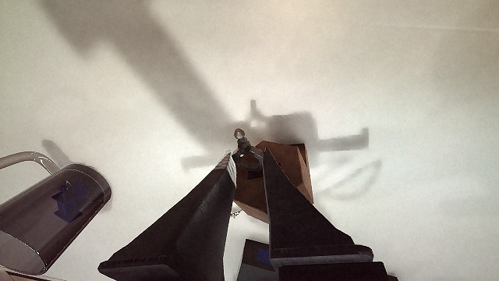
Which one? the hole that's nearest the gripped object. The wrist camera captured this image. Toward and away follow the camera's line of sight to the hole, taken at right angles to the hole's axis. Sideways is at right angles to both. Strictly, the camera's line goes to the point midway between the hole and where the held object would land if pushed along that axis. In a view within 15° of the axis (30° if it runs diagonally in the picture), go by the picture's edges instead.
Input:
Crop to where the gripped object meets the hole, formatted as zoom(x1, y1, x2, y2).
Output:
zoom(190, 100, 300, 210)
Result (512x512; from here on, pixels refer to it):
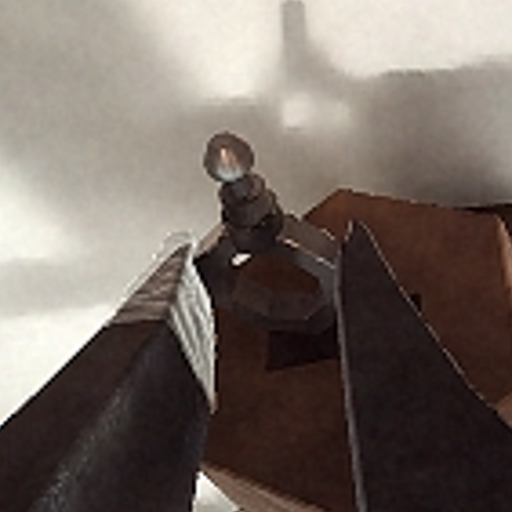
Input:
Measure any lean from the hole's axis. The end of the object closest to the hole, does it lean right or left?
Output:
It leans left.
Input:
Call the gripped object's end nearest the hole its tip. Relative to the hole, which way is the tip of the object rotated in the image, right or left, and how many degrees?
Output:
Left, 9 degrees
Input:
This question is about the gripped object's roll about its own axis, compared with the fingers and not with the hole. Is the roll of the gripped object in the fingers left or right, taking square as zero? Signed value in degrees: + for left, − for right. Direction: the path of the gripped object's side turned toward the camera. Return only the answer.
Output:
13
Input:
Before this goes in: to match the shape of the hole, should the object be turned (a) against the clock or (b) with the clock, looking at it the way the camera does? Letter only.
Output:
a
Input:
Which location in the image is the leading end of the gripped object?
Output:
(295, 319)
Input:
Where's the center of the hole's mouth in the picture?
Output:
(342, 333)
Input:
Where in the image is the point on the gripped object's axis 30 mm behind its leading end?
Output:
(236, 177)
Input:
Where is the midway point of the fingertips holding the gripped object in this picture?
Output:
(273, 254)
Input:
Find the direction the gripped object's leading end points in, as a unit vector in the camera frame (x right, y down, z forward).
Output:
[0.26, 0.67, 0.70]
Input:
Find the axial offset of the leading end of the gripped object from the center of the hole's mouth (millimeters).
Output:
7 mm
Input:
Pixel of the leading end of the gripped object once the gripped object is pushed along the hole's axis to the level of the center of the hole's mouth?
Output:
(315, 345)
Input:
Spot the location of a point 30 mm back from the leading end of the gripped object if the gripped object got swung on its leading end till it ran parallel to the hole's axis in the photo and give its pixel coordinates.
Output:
(197, 189)
